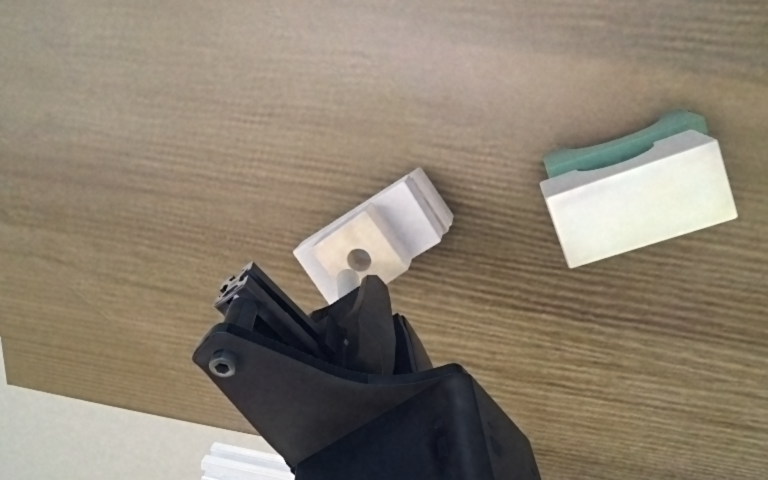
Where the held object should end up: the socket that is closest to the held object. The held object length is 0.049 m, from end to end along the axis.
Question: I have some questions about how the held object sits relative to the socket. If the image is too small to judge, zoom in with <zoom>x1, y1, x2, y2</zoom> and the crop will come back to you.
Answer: <zoom>300, 230, 400, 330</zoom>
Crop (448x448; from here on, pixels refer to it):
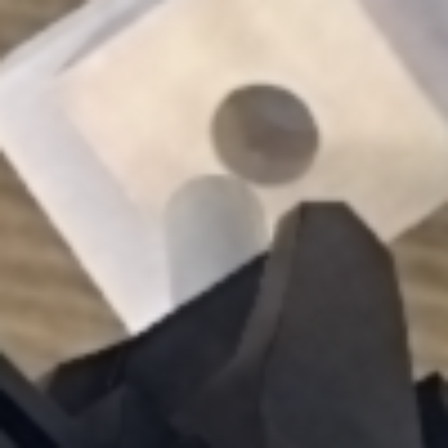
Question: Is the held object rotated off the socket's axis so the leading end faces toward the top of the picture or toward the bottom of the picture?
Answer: Up
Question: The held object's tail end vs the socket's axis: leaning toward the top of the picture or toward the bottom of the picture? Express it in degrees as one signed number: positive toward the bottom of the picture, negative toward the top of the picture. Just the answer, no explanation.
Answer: 4
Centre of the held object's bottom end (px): (213, 220)
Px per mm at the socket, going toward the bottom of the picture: 10.4
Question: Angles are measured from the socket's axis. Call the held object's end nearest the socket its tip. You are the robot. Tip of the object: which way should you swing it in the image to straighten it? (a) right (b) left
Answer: a
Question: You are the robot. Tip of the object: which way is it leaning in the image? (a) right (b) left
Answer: b
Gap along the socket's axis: 16.0 mm
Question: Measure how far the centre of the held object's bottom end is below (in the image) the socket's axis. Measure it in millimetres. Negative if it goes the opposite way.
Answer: 1.8
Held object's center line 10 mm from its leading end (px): (222, 275)
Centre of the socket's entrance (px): (264, 136)
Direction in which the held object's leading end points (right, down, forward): [-0.13, -0.38, 0.91]
